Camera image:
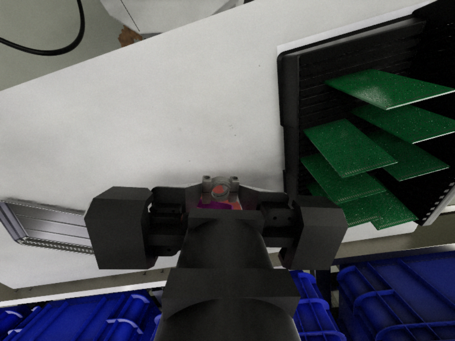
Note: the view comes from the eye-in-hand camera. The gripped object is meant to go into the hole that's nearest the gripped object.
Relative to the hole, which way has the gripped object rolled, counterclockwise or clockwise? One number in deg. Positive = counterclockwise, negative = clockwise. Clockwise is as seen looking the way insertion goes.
+8

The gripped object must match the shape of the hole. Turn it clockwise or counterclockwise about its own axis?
clockwise

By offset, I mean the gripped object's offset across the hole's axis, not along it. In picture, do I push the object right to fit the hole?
No

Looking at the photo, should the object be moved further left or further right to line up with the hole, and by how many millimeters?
Further left, 3.3 mm

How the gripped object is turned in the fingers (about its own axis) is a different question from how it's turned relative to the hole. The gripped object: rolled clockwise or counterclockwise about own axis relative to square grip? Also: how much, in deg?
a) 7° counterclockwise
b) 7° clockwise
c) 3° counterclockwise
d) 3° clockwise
a

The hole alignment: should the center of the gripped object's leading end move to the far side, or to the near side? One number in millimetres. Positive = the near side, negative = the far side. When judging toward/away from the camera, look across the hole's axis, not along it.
-5.2

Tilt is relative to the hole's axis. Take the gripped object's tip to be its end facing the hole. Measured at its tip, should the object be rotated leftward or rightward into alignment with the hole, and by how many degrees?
Leftward, 9°

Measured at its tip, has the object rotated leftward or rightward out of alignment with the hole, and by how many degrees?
Rightward, 9°
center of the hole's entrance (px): x=215, y=205
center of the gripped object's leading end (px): x=218, y=200
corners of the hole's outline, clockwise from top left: x=198, y=198, x=231, y=204, x=232, y=213, x=196, y=207
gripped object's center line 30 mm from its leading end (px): x=220, y=183
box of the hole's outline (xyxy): [196, 198, 232, 213]
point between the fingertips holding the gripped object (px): x=221, y=186
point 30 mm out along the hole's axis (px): x=219, y=190
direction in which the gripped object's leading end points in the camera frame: [-0.10, 0.88, 0.46]
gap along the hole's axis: 15.6 mm
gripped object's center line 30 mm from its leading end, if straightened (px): x=224, y=184
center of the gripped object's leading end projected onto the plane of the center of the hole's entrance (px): x=216, y=208
